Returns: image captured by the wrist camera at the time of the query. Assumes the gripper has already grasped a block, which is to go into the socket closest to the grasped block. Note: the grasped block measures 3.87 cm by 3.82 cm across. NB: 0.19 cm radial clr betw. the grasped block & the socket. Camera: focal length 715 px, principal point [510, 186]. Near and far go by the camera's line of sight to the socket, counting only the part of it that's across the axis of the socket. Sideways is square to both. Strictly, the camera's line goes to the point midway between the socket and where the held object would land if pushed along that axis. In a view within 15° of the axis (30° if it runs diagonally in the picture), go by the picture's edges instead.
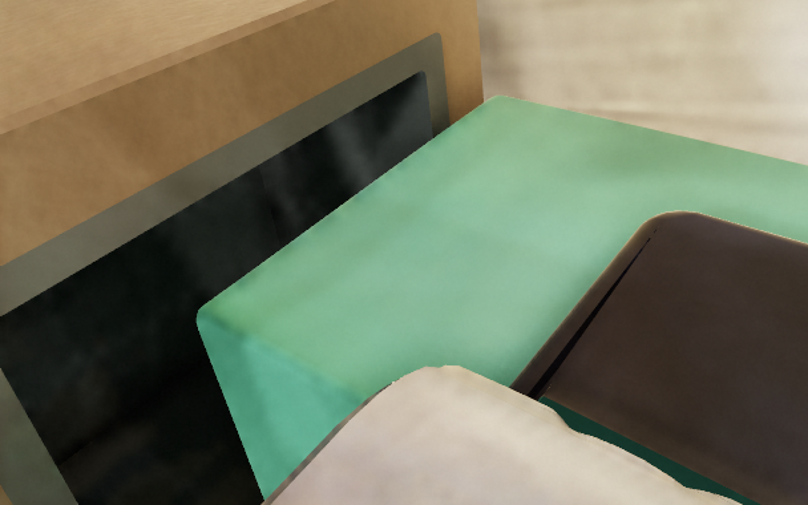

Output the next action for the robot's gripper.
Move the block 5.9 mm toward the bottom of the picture and 7.3 mm to the near side. Then slide it straight in.
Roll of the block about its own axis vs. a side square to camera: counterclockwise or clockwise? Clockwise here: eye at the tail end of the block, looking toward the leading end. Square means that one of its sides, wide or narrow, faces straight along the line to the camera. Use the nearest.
clockwise
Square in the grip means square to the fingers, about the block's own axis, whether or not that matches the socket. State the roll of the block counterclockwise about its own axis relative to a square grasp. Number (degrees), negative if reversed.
-1
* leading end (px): [393, 327]
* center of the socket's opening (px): [308, 354]
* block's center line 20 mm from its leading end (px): [559, 407]
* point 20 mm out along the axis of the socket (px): [482, 445]
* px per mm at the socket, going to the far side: 6.6
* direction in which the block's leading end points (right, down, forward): [-0.83, -0.26, 0.50]
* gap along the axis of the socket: 2.3 mm
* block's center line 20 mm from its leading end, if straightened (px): [561, 405]
